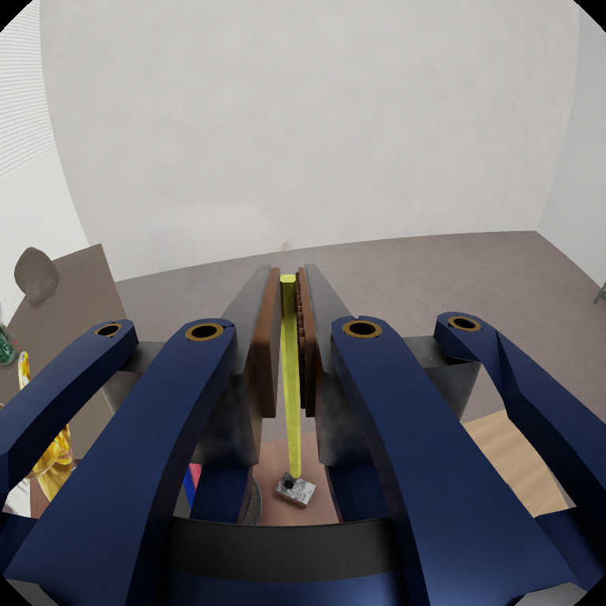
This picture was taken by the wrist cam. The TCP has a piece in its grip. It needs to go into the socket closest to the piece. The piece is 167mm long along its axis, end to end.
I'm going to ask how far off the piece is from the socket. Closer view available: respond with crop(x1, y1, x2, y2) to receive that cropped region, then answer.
crop(230, 430, 330, 530)
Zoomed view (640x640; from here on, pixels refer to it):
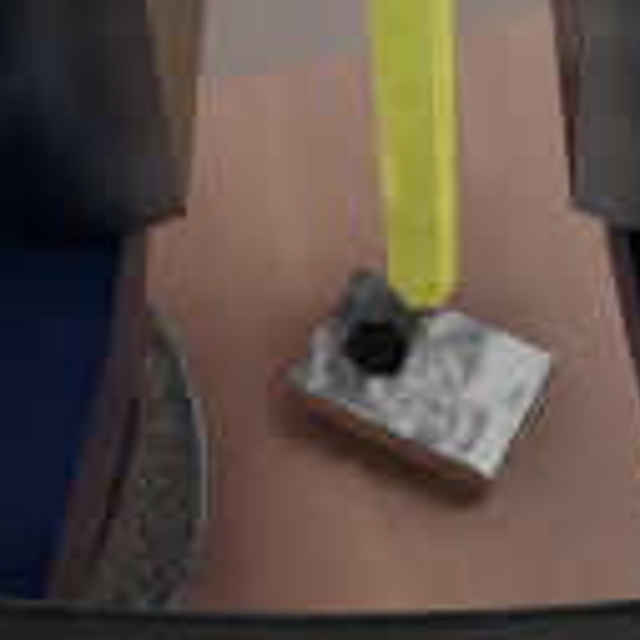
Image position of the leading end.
[425, 321]
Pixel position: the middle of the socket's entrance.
[376, 348]
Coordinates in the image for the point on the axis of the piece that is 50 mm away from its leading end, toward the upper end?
[415, 128]
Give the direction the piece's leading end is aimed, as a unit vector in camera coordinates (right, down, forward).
[0.00, 0.86, 0.51]
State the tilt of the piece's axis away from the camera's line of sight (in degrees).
23.2°
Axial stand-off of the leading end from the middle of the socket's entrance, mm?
Can't tell exactly when looking along the axis: probably 0 to 21 mm. A side view would settle it.
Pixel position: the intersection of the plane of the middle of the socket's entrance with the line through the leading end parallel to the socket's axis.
[426, 327]
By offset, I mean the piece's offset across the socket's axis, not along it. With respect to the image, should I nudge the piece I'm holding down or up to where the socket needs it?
down
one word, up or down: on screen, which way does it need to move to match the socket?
down
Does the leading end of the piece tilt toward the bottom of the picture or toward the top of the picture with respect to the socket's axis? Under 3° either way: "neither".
down
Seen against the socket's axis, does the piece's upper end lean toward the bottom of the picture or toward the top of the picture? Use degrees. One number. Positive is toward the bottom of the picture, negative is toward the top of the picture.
-12.1
